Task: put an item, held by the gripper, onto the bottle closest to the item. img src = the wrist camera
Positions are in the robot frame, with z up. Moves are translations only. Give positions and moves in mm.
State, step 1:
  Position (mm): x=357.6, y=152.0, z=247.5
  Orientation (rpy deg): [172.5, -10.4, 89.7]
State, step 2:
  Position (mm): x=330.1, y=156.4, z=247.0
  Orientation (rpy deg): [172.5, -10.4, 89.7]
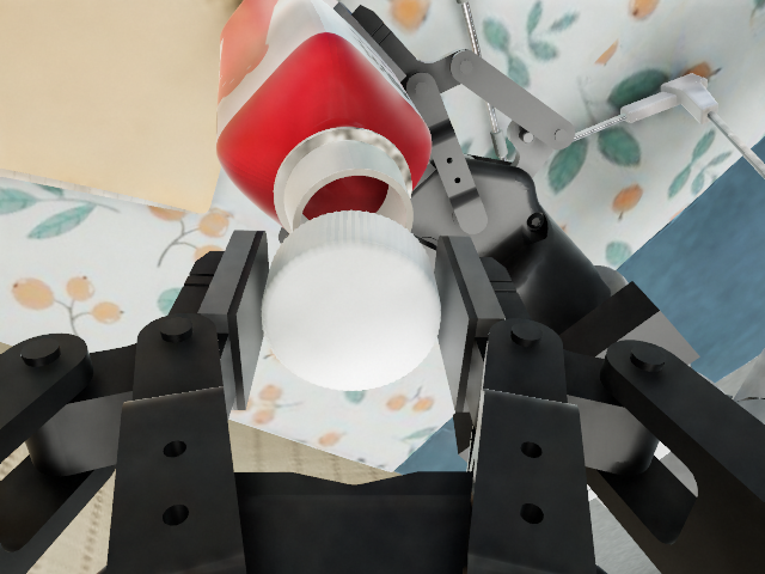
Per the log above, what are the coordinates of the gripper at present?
x=330.1, y=156.4, z=247.0
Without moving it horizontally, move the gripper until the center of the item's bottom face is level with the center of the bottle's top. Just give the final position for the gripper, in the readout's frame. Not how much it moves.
x=330.1, y=156.4, z=227.5
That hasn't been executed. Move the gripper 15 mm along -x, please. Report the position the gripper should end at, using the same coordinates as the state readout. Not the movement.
x=315.1, y=156.4, z=247.0
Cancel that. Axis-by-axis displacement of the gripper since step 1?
x=-27.5, y=4.4, z=-0.5
